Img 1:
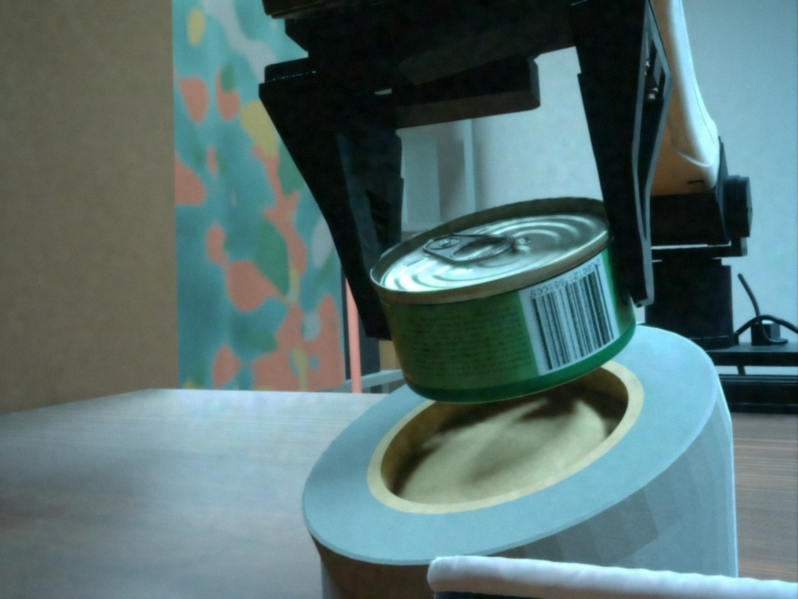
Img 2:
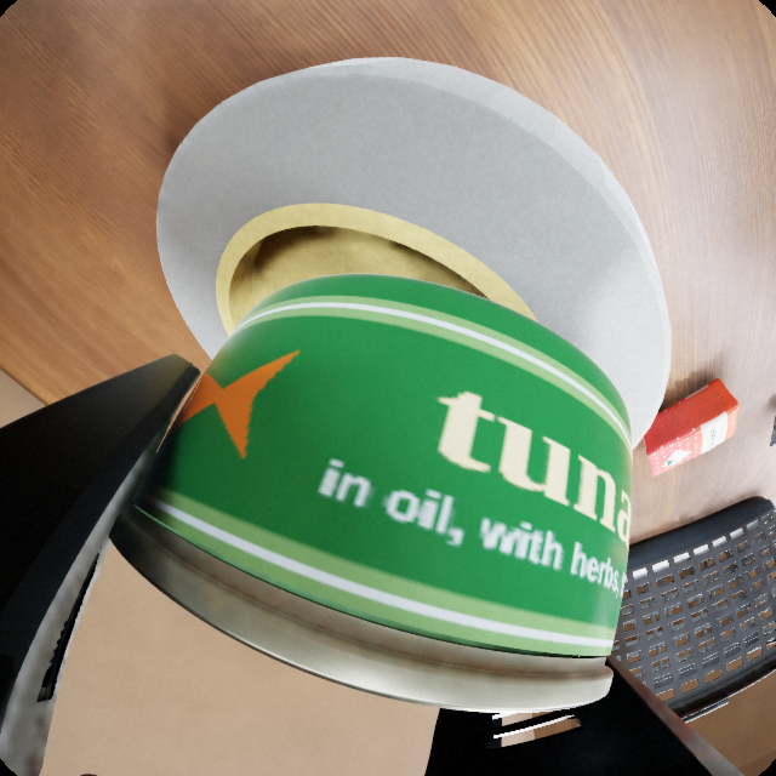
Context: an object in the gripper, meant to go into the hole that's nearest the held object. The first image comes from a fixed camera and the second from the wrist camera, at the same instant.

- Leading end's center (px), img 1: (518, 350)
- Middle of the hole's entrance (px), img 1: (500, 426)
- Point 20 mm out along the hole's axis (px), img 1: (478, 368)
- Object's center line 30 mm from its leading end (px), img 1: (494, 260)
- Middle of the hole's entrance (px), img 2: (364, 373)
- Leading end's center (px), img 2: (416, 431)
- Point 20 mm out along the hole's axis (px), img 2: (324, 444)
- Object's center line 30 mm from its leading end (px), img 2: (362, 593)
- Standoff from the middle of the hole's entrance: 14.7 mm
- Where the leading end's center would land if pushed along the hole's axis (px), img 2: (441, 371)
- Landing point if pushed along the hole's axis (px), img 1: (533, 391)

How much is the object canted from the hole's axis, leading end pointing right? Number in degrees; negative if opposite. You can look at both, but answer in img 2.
-5.1

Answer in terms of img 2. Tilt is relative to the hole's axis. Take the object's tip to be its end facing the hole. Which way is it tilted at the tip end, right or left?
left

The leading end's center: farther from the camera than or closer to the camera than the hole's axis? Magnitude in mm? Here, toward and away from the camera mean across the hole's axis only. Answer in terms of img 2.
Closer, 13.8 mm

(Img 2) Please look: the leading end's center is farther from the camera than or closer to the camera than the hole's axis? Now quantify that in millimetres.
Closer, 13.8 mm

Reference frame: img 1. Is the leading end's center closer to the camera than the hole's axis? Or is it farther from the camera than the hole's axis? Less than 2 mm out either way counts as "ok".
Farther
